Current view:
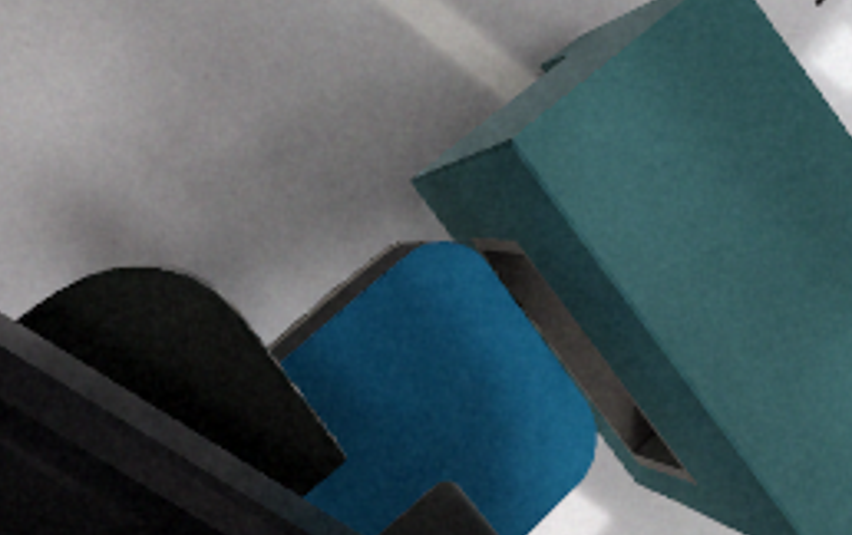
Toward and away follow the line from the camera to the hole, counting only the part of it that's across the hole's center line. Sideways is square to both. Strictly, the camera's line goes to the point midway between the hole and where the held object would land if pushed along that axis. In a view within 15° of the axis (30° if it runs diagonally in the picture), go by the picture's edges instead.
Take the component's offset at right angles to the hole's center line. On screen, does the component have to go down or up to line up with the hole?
Down
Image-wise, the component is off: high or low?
High
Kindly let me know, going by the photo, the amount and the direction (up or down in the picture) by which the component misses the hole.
Up, 11 mm
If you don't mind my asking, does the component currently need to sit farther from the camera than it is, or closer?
farther
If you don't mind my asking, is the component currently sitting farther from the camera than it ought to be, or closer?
closer
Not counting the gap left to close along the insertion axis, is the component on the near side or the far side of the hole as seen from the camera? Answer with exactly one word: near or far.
near
